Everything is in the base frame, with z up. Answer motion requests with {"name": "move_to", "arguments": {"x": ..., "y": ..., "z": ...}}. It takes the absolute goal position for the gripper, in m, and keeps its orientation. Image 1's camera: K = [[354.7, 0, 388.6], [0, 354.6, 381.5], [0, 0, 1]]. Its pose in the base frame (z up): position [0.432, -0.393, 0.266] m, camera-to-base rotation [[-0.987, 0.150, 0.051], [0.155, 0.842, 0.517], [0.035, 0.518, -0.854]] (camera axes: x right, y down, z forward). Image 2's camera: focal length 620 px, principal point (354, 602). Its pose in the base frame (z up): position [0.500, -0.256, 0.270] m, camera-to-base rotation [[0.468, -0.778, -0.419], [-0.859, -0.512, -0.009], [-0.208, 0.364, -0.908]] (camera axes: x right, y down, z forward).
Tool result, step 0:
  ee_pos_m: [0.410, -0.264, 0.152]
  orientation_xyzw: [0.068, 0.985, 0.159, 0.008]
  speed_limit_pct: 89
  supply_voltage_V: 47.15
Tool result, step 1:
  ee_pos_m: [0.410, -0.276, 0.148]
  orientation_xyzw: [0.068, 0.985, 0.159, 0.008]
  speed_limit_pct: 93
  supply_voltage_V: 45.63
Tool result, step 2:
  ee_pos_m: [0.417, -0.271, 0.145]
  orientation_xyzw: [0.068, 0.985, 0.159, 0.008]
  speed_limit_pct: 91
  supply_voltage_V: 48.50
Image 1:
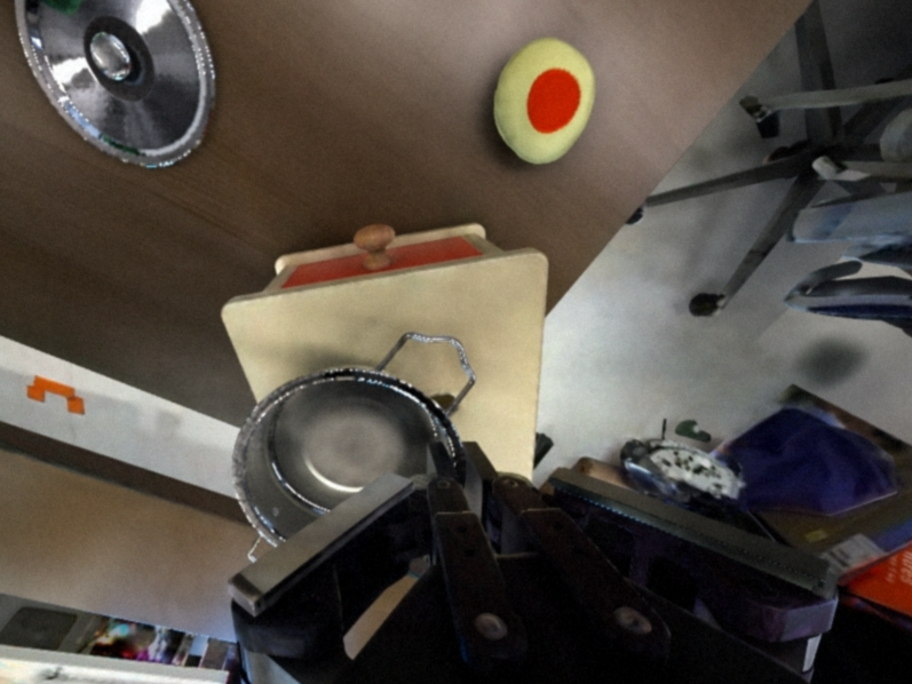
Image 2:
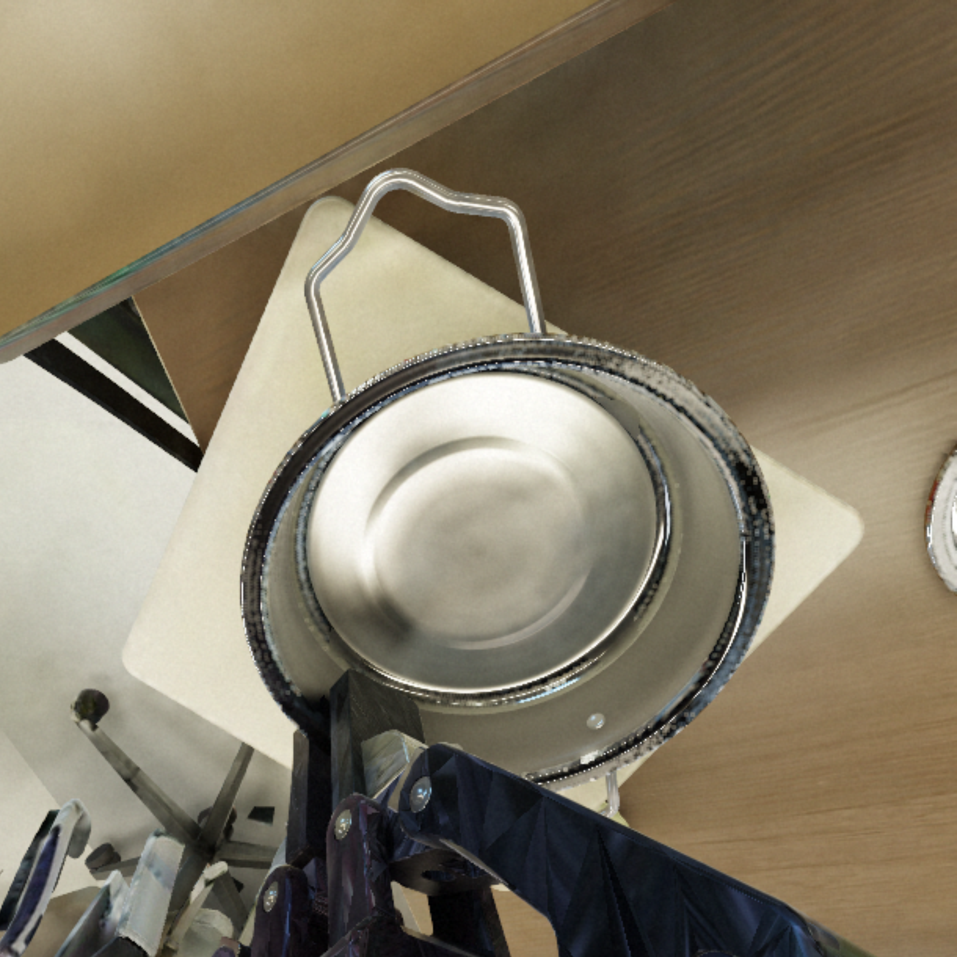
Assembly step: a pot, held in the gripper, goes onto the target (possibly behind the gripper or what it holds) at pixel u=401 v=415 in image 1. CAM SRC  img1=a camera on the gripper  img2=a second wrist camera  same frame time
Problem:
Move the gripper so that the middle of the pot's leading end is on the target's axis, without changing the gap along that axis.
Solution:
{"name": "move_to", "arguments": {"x": 0.392, "y": -0.272, "z": 0.145}}
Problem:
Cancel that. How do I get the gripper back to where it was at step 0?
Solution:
{"name": "move_to", "arguments": {"x": 0.410, "y": -0.264, "z": 0.152}}
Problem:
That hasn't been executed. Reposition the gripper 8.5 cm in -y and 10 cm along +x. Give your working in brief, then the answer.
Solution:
Now at [0.417, -0.271, 0.145]
Move by [0.100, -0.085, 0.000]
x: 0.417 + 0.100 = 0.517
y: -0.271 - 0.085 = -0.356
z: 0.145 + 0.000 = 0.145
So: {"name": "move_to", "arguments": {"x": 0.517, "y": -0.356, "z": 0.145}}
